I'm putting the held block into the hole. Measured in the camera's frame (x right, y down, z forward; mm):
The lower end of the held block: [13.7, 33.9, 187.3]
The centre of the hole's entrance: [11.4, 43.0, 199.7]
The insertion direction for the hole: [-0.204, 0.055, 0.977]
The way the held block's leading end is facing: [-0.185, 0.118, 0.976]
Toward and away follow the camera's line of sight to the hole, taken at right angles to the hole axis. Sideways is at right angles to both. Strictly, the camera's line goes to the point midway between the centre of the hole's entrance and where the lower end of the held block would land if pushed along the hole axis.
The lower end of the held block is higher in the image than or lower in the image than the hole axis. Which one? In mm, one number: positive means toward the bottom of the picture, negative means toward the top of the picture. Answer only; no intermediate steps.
-7.2
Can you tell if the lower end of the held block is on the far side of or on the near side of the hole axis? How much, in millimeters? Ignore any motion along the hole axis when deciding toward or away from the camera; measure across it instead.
near side, 4.3 mm
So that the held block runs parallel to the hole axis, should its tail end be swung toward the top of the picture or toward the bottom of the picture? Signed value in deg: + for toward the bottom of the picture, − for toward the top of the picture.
3
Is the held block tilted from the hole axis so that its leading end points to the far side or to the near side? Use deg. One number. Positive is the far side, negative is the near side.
3
